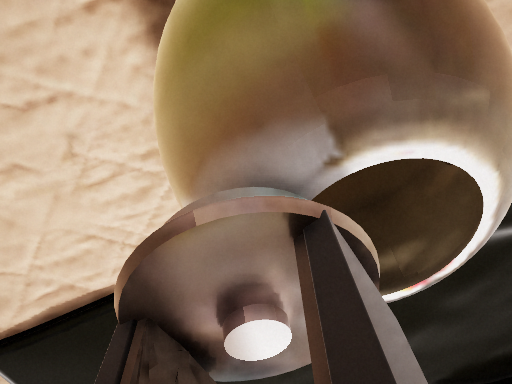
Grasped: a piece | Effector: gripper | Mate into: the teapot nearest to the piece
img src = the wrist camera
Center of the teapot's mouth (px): [383, 238]
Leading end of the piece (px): [244, 261]
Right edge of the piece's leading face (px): [335, 232]
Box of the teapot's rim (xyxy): [283, 158, 483, 299]
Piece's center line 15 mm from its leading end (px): [256, 328]
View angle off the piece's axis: 48°
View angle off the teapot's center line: 53°
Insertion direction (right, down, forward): [-0.16, -0.67, 0.73]
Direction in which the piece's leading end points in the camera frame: [-0.15, -0.63, 0.76]
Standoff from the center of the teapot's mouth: 1 mm
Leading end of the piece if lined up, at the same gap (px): [385, 242]
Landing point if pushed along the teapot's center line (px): [243, 256]
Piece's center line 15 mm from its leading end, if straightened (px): [257, 331]
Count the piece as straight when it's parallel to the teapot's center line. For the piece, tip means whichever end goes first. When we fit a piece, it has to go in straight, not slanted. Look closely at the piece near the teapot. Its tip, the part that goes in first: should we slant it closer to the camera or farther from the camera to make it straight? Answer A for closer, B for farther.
A
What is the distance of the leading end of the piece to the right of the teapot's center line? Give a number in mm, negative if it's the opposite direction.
-26
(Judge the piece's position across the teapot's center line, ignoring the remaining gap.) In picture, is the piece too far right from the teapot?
No
